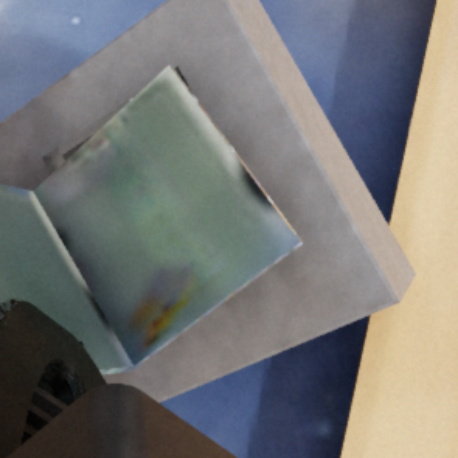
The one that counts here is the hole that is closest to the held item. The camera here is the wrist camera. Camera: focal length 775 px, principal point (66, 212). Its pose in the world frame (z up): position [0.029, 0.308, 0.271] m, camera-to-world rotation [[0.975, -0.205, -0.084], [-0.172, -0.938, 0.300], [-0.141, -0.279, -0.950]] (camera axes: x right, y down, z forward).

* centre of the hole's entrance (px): (149, 195)
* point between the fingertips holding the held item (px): (37, 327)
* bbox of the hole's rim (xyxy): [42, 66, 272, 314]
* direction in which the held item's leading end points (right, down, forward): [0.56, 0.12, 0.82]
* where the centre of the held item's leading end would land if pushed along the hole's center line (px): (204, 201)
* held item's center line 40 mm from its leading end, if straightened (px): (51, 251)
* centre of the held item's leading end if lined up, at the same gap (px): (91, 210)

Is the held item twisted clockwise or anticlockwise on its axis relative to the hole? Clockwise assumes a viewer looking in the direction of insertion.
anticlockwise

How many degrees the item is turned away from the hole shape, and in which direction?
11° counterclockwise

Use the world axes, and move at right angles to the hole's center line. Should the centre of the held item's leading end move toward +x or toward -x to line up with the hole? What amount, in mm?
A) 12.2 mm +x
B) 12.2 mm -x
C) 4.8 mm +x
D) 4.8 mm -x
B

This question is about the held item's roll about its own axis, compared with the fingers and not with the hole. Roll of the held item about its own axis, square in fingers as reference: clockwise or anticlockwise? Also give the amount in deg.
clockwise, 2°

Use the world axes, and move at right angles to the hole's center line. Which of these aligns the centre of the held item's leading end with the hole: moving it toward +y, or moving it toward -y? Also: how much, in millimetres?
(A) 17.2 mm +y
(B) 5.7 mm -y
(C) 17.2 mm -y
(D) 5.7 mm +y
D

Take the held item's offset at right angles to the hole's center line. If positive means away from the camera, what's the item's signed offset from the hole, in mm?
-13.2 mm

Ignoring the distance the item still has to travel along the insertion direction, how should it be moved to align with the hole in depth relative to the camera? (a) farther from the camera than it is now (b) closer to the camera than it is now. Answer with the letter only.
a

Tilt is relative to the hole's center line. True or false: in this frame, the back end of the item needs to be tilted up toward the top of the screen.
False

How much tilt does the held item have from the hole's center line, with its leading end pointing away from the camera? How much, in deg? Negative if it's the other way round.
-1

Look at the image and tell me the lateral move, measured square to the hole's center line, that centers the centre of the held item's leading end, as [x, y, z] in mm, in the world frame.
[-12.2, 5.7, -4.3]

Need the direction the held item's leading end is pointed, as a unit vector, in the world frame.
[0.45, 0.04, -0.89]
